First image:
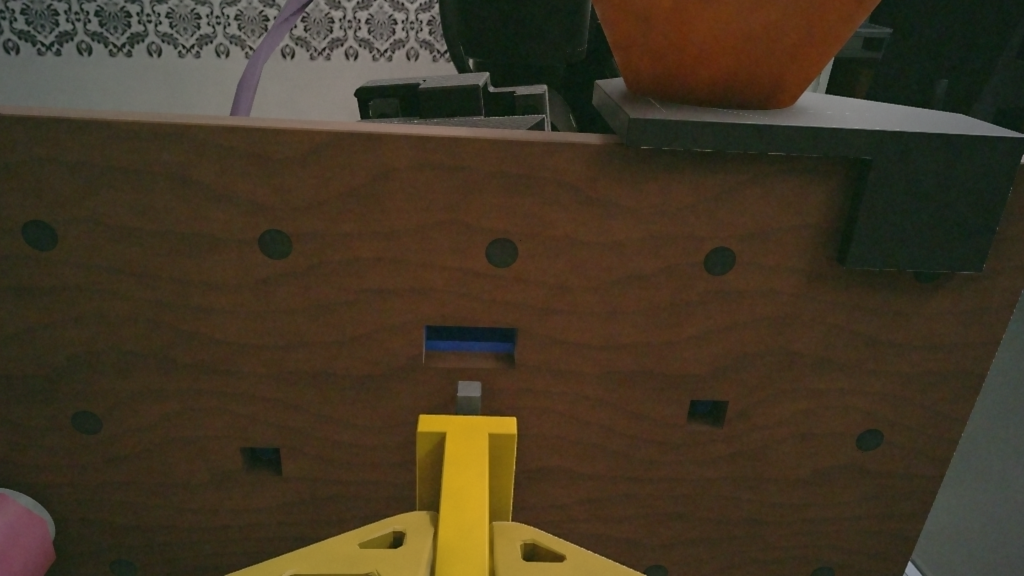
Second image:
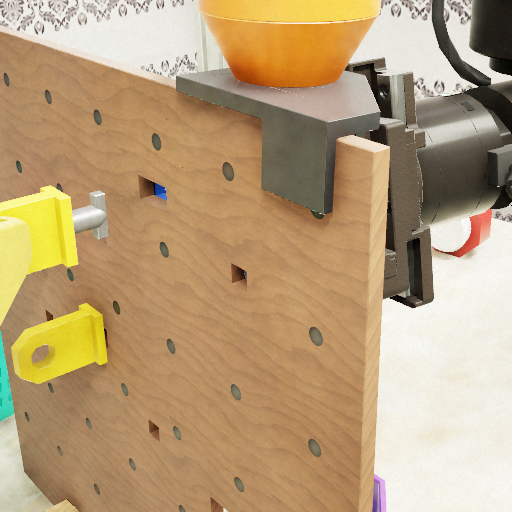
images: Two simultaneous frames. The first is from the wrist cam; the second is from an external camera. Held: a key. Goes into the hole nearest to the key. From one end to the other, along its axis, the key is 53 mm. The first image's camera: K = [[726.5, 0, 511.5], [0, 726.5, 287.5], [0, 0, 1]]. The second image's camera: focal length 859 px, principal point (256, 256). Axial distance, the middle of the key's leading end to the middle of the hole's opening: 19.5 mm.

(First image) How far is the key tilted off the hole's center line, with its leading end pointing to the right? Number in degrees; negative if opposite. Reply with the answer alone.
1

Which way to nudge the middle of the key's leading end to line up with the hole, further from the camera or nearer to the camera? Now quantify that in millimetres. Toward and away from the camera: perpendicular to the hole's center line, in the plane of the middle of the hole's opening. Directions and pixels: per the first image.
Nearer, 2 mm

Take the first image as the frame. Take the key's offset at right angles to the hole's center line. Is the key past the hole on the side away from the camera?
Yes
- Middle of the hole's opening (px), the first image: (470, 347)
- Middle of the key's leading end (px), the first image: (467, 419)
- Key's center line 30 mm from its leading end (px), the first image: (462, 557)
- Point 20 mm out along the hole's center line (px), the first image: (469, 409)
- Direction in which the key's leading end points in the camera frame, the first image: [-0.03, -0.45, 0.89]
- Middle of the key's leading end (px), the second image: (104, 213)
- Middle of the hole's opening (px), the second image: (152, 193)
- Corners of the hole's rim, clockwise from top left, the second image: (138, 175), (166, 188), (167, 212), (140, 198)
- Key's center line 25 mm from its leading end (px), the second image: (36, 232)
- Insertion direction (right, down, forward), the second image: [0.78, -0.28, 0.56]
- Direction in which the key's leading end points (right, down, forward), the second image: [0.79, -0.27, 0.55]
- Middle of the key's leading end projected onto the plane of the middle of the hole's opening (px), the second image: (153, 199)
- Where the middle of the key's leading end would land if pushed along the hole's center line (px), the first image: (469, 358)
